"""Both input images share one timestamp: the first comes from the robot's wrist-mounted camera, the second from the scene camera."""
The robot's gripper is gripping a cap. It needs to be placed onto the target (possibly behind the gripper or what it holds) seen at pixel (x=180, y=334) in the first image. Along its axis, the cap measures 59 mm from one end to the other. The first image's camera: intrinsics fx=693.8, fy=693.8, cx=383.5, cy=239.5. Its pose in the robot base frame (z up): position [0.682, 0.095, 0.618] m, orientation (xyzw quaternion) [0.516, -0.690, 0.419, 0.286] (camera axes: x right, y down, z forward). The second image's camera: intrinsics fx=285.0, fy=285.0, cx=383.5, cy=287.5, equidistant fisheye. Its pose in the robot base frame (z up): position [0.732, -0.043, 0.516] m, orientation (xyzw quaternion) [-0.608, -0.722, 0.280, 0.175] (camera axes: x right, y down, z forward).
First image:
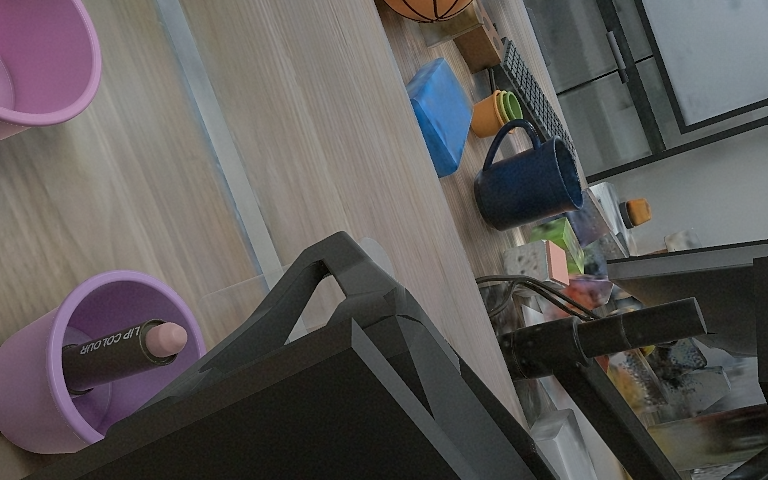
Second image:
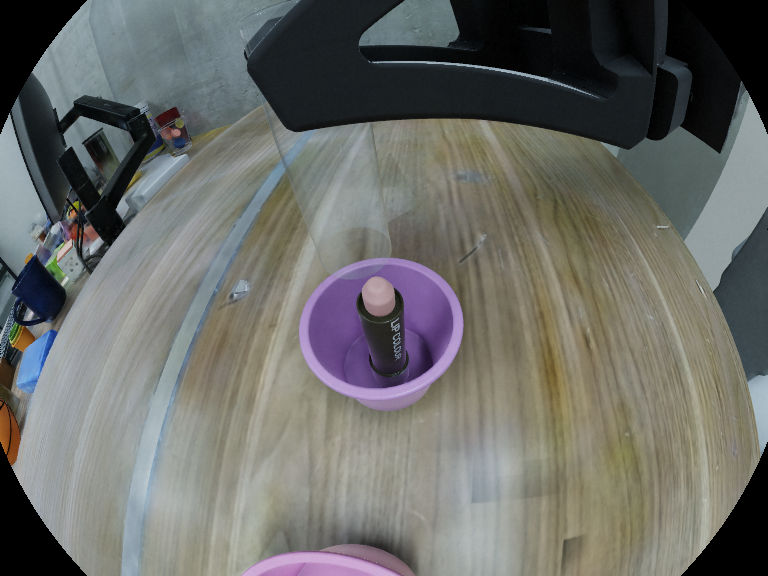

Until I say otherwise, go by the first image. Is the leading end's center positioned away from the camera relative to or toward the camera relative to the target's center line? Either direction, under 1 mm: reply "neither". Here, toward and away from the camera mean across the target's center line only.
away
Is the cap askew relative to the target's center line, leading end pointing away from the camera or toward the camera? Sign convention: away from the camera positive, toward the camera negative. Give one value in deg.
-2
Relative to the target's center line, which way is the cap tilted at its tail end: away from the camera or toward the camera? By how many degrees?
away, 2°
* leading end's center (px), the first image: [219, 323]
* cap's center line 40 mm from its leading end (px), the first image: [322, 289]
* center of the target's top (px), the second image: [376, 283]
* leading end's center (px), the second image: [355, 250]
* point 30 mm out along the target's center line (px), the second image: [361, 197]
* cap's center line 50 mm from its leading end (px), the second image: [301, 53]
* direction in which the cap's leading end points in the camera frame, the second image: [0.13, 0.61, 0.78]
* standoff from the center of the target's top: 12.5 mm
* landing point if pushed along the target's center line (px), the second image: [362, 280]
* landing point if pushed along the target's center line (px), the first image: [191, 332]
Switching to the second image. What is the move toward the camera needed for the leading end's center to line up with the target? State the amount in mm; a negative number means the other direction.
2.0
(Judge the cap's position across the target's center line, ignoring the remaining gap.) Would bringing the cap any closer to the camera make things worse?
No
